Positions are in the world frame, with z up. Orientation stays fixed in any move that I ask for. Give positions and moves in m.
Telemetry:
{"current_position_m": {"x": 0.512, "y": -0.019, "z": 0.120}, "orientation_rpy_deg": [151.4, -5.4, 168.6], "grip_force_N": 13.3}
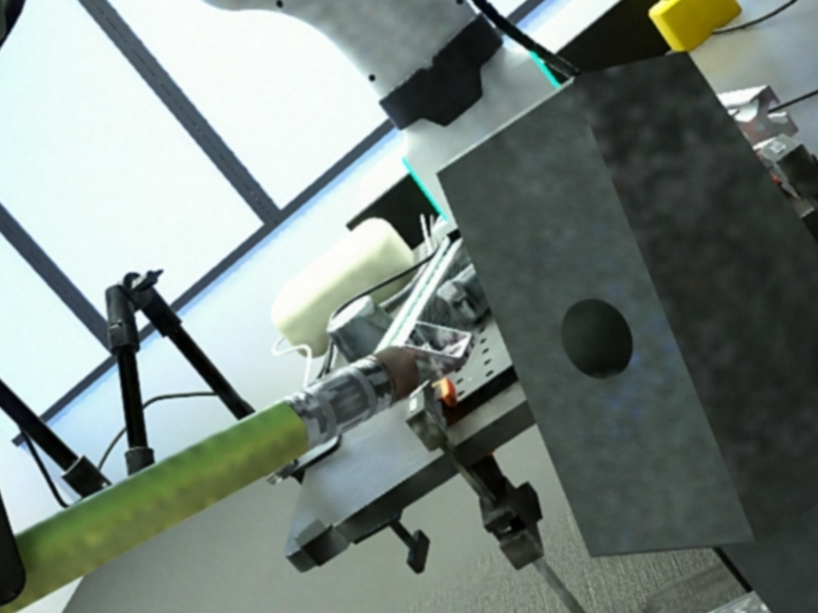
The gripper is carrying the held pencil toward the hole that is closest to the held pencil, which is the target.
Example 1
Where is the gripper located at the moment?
{"x": 0.512, "y": -0.019, "z": 0.120}
